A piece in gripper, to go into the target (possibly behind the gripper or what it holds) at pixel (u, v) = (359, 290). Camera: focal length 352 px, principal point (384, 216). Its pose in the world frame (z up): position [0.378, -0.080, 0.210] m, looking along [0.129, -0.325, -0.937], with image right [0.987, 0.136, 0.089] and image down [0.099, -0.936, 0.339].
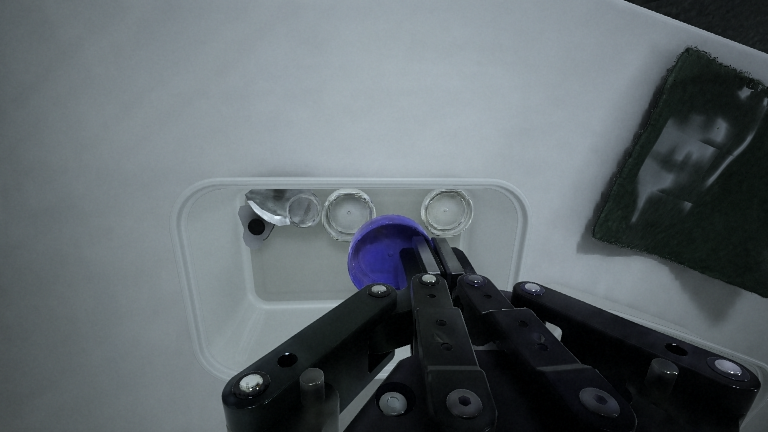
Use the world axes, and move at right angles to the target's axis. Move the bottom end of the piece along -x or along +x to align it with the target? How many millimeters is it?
-x, 12 mm
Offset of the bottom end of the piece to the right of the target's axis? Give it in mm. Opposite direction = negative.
17
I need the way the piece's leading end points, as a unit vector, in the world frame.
[0.02, -0.01, -1.00]
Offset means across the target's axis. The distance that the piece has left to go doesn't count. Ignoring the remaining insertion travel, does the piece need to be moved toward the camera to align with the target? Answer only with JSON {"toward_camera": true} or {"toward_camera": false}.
{"toward_camera": false}
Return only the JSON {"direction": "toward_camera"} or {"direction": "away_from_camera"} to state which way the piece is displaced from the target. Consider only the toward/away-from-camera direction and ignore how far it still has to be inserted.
{"direction": "toward_camera"}
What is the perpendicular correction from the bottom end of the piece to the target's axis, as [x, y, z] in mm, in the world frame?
[-11.6, -24.7, 0.0]
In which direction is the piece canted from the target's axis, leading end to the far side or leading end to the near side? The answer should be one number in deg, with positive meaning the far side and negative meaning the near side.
1
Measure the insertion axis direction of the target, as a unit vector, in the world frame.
[0.00, 0.00, -1.00]
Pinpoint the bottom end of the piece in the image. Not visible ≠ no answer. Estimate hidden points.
(390, 253)
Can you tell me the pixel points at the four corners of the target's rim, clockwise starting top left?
(167, 185), (534, 185), (502, 368), (205, 383)
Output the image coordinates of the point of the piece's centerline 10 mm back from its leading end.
(392, 262)
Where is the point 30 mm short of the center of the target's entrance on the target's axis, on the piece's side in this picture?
(361, 328)
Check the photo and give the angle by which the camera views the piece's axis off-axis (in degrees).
26°
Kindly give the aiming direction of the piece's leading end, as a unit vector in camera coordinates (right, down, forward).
[-0.07, -0.33, 0.94]
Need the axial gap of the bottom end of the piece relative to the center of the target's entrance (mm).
5 mm
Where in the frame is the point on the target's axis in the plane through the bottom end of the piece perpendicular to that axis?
(360, 296)
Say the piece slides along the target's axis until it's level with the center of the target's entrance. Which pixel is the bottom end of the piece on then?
(389, 248)
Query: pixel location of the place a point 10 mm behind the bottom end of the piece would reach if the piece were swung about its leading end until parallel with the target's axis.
(392, 262)
